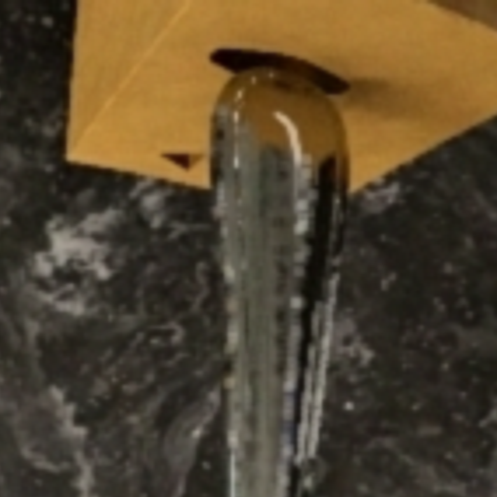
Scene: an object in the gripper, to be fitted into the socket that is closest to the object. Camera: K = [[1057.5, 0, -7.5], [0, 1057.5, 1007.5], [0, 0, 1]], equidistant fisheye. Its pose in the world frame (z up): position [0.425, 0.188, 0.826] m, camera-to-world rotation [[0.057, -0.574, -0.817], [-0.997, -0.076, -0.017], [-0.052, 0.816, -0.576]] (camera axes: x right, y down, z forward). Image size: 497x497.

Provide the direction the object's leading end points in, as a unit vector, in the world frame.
[0.79, 0.00, -0.62]
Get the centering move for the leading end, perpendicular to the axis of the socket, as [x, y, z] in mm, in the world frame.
[-0.1, 0.2, -0.1]
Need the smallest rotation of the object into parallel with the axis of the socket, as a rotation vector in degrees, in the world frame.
[0, -5, 0]
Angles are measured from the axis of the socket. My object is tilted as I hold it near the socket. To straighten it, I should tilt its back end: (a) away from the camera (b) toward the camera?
a
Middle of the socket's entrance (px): [280, 71]
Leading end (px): [281, 74]
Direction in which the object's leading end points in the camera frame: [0.07, -0.96, -0.29]
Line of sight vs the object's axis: 55 degrees
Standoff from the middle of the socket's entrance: 0.6 mm
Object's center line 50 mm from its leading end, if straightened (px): [267, 353]
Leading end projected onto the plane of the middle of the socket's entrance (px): [281, 71]
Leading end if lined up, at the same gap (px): [280, 74]
